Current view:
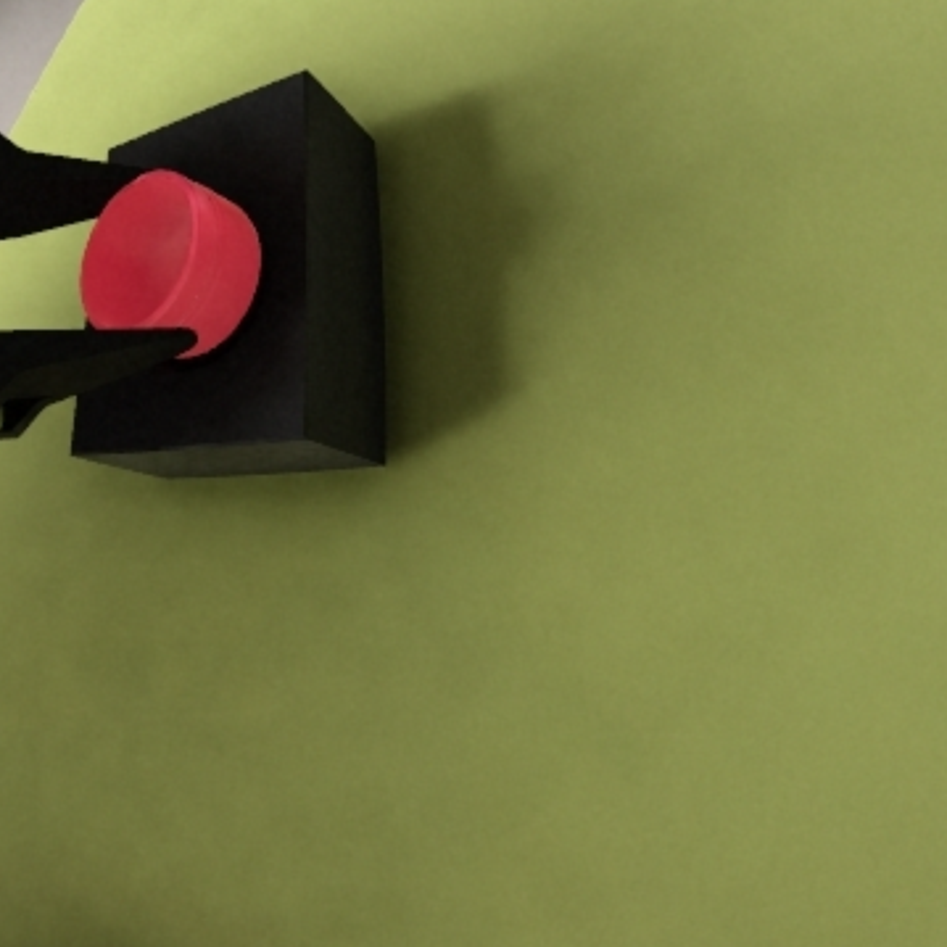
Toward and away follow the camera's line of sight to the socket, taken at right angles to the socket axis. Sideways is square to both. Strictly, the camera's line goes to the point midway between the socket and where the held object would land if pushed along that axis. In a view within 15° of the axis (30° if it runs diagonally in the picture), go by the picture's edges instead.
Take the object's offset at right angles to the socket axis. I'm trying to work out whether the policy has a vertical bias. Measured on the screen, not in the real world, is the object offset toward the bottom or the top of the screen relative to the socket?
Top

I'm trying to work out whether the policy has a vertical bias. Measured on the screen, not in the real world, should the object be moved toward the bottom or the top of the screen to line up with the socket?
Bottom

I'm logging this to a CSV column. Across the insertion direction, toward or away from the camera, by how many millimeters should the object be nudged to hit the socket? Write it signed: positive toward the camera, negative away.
-2.8

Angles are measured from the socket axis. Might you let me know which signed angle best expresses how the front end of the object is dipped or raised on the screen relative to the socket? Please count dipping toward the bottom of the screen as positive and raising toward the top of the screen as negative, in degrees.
-4°

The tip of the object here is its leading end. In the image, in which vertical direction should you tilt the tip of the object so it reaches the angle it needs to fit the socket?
Down

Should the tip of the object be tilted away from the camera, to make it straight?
Yes

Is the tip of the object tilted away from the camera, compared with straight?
No

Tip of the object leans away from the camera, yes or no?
No
